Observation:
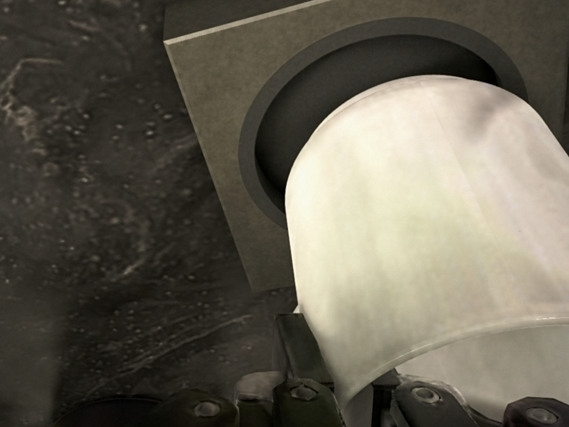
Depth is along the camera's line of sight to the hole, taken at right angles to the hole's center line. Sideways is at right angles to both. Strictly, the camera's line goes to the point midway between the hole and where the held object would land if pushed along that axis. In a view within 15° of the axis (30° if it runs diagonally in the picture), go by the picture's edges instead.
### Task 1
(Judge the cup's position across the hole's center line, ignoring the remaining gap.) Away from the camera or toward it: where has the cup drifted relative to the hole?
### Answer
Away from it
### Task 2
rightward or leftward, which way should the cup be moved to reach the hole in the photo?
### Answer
leftward
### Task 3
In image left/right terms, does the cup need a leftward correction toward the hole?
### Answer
Yes
